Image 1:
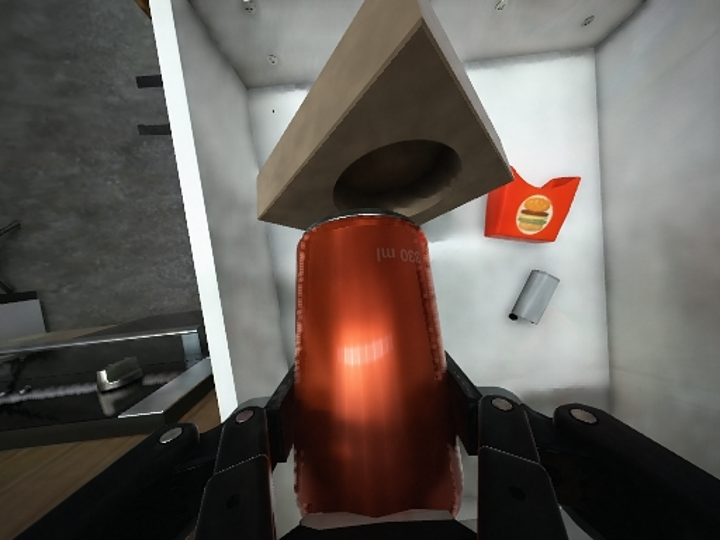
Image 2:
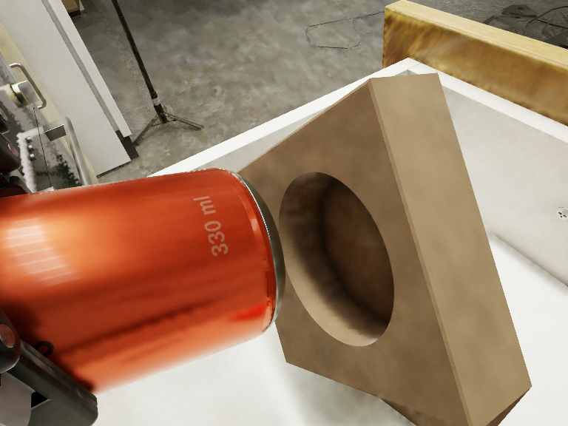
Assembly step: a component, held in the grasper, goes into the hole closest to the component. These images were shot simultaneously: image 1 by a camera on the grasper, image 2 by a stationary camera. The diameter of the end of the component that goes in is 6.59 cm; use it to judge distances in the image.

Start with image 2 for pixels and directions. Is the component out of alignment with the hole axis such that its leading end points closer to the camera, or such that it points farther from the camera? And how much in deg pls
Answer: 2° closer
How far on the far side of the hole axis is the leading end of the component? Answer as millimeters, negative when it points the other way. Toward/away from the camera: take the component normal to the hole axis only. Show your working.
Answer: Image 2: leading end at (253, 247), hole at (325, 259)
Image 1: leading end at (360, 233), hole at (394, 192)
Let g be the gap along the axis, d the offset away from image 2's camera, and s the offset downward in image 2
s ≈ -13.1 mm
In image 2 it looks 24.7 mm out along the axis: 0.84 g + 0.55 d + 0.03 s = 24.7
In image 1 it looks -21.7 mm across the axis (right is positive): -0.81 d + 0.59 s = -21.7
Solving: g = 18.6 mm, d = 17.2 mm
So: +17.2
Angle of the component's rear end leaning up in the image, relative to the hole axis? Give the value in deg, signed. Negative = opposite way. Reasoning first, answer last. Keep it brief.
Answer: Leading end at (253, 247)
50 mm back along its center line: (118, 281)
If it were straight, that would be at (120, 288)
The difference has a component of 7.2 px up in the image
At about 3.01 px/mm, that's 7.2 / 3.01 = 2.4 mm
Its rear end leans asin(2.4 / 50) = 3° that way, so its leading end points down in the image
So: +3
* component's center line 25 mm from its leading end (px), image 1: (363, 278)
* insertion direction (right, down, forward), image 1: [-0.13, -0.96, 0.25]
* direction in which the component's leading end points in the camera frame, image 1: [-0.07, -0.97, 0.25]
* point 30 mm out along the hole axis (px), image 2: (255, 285)
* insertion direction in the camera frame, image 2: [0.84, -0.23, 0.49]
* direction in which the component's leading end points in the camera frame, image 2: [0.87, -0.19, 0.45]
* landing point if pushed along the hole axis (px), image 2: (293, 234)
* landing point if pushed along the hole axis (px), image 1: (356, 202)
